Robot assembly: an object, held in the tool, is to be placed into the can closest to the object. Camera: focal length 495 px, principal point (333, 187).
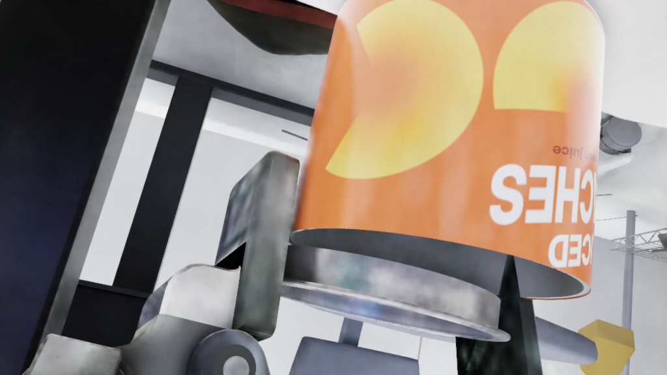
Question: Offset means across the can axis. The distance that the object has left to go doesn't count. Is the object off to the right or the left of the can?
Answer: It's off to the left.
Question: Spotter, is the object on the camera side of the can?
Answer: No
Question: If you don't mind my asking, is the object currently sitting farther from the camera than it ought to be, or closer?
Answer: farther
